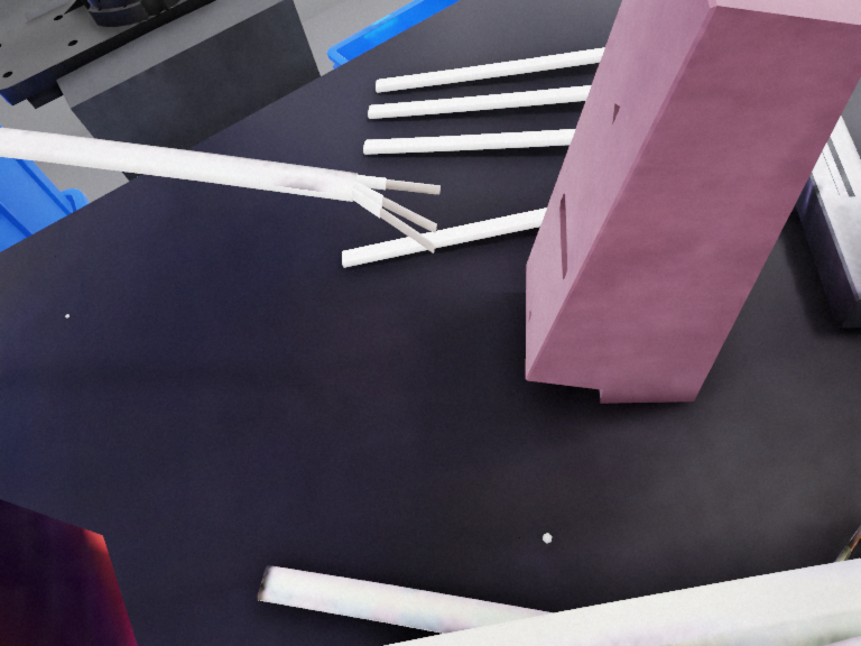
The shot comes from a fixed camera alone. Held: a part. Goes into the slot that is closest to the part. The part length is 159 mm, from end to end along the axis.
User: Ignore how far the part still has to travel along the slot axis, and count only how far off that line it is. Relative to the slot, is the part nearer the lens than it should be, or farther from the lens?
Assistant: Nearer
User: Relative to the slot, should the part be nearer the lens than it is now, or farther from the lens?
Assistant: Farther
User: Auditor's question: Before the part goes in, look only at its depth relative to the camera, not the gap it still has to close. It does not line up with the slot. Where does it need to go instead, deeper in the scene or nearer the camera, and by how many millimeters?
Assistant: Deeper in the scene, 11.0 mm
